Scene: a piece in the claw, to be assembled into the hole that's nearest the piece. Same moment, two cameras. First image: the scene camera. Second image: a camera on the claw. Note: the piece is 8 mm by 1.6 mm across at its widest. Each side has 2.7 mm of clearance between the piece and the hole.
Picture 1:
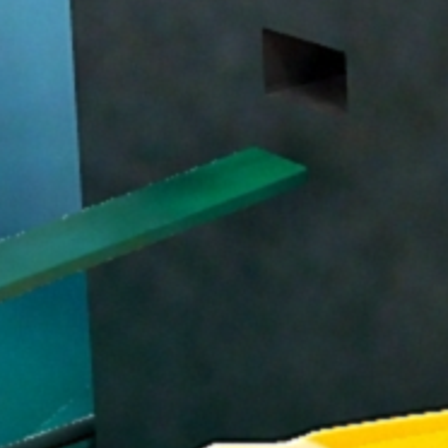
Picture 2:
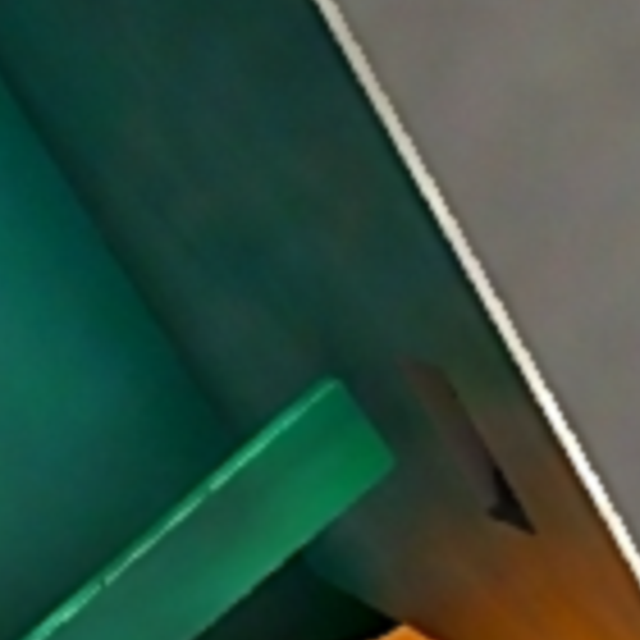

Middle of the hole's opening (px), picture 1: [304, 73]
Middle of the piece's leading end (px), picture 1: [282, 164]
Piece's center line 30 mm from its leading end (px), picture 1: [47, 253]
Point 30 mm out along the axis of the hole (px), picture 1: [49, 138]
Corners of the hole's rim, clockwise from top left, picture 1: [261, 26], [345, 52], [348, 121], [264, 93]
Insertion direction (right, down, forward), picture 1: [0.82, -0.17, 0.55]
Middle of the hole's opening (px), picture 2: [464, 444]
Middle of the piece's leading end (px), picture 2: [364, 417]
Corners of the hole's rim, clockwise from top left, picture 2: [391, 352], [441, 367], [539, 537], [486, 515]
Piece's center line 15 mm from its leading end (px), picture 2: [191, 567]
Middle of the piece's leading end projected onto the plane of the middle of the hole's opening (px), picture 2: [387, 400]
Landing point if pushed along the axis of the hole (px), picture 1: [297, 160]
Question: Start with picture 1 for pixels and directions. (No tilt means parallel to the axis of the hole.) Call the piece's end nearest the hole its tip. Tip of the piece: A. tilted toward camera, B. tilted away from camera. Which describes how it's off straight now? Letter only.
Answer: B
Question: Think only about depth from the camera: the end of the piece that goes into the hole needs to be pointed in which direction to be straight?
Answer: Toward the camera
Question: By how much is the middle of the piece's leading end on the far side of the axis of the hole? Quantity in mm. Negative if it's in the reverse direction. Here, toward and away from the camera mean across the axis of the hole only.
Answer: 5
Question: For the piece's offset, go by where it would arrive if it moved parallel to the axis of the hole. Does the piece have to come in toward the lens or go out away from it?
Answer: in
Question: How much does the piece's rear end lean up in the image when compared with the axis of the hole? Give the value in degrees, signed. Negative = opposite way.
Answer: -4
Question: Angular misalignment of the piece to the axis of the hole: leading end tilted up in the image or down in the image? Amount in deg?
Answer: Up, 4°
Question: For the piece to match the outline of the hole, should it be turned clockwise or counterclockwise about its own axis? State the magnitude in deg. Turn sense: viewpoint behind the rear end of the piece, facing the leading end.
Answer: Counterclockwise, 5°
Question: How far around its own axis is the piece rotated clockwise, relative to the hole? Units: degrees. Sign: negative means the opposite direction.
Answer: 5
